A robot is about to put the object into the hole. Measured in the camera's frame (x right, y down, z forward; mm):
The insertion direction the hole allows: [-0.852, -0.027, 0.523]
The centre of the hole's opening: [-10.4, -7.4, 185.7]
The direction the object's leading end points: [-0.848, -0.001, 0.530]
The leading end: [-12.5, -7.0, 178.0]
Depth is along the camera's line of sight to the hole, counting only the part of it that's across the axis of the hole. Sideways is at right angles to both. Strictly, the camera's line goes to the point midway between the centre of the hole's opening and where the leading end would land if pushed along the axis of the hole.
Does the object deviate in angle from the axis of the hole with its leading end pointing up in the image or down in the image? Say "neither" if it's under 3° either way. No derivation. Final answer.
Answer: neither

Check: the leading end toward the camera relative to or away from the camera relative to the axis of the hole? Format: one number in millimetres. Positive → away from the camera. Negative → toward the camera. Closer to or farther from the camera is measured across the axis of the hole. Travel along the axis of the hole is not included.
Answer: -7.7

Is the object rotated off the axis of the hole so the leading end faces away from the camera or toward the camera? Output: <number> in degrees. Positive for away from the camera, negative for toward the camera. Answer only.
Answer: 0
